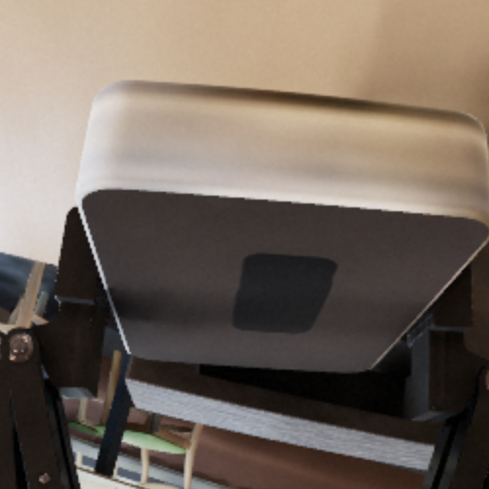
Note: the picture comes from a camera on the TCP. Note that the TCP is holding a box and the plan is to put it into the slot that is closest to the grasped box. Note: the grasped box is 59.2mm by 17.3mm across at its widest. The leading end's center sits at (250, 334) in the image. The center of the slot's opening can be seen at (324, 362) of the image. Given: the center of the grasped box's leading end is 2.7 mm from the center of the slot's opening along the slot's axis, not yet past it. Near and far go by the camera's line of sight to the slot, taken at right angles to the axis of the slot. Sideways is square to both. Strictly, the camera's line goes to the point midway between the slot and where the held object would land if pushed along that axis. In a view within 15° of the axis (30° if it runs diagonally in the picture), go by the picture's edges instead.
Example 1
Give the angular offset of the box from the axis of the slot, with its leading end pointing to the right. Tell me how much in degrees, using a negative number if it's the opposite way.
2
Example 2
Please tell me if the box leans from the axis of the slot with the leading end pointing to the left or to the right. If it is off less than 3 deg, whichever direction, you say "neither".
neither
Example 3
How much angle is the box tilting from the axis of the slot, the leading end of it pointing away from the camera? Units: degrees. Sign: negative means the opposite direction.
0
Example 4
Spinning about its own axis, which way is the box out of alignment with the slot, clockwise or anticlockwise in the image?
It's out anticlockwise.
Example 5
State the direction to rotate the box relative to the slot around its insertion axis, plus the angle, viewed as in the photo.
clockwise, 9°
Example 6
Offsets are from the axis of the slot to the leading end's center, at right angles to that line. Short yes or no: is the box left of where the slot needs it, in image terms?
Yes
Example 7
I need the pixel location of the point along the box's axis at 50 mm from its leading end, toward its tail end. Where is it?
(270, 254)
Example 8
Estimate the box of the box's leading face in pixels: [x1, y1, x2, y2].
[138, 293, 357, 374]
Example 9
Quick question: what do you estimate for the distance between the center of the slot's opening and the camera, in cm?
18.0 cm
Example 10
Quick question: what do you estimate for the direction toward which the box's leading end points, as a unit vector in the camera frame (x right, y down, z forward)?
[-0.11, 0.37, 0.92]
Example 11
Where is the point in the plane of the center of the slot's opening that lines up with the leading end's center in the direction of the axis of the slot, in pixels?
(249, 337)
